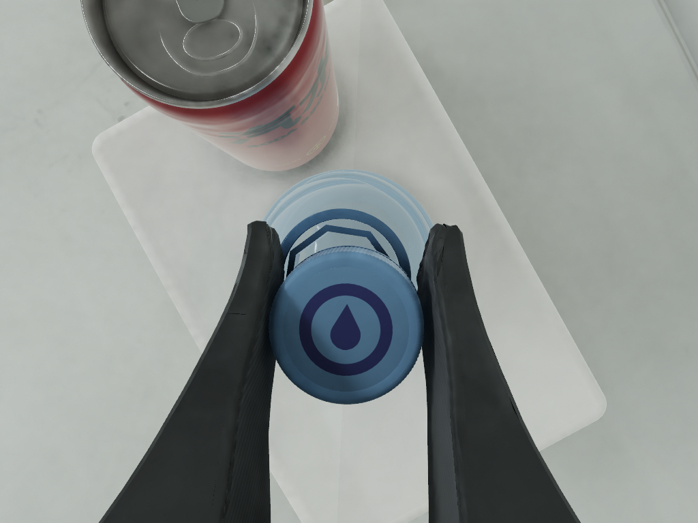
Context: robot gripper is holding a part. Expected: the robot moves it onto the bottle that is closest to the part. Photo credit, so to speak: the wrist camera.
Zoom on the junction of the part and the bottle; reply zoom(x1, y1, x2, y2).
zoom(180, 180, 510, 510)
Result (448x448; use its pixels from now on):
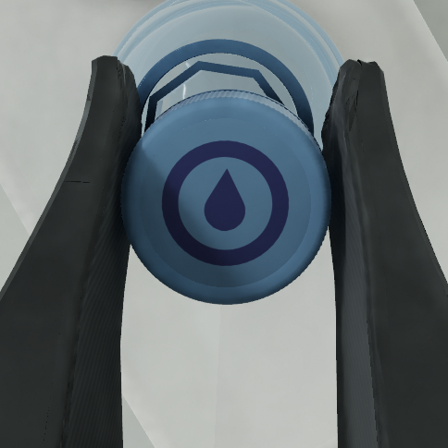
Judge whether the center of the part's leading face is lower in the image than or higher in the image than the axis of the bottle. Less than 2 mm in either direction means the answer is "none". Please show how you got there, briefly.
Leading end at (228, 187), bottle at (216, 137)
Gap along the axis ≈ 3.3 mm
Pushed straight on, it lands at (229, 184)
Its miss has a component of 47.1 px toward the bottom of the picture
Scale that way ≈ 6.17 px/mm
Offset = 47.1 / 6.17 = 7.6 mm
Answer: lower
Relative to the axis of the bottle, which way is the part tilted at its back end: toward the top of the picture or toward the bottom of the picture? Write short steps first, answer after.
Leading end at (228, 187)
10 mm back along its center line: (226, 199)
If it were straight, that would be at (227, 196)
The difference has a component of 3.2 px toward the bottom of the picture
At about 6.79 px/mm, that's 3.2 / 6.79 = 0.5 mm
Its back end leans asin(0.5 / 10) = 3° that way, so its leading end points toward the top of the picture
Answer: down
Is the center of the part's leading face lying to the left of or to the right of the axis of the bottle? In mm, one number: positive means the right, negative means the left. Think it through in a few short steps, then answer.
Leading end at (228, 187), bottle at (216, 137)
Gap along the axis ≈ 3.3 mm
Pushed straight on, it lands at (229, 184)
Its miss has a component of 12.1 px to the right
Scale that way ≈ 6.2 px/mm
Offset = 12.1 / 6.2 = 2.0 mm
Answer: 2.0
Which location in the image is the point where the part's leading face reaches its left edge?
(129, 186)
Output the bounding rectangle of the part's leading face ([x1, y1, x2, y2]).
[130, 89, 327, 283]
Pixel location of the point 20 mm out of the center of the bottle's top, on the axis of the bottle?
(212, 147)
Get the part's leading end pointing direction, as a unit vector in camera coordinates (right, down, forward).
[0.04, -0.09, 1.00]
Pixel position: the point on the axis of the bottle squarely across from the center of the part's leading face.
(216, 139)
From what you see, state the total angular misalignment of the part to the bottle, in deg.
3
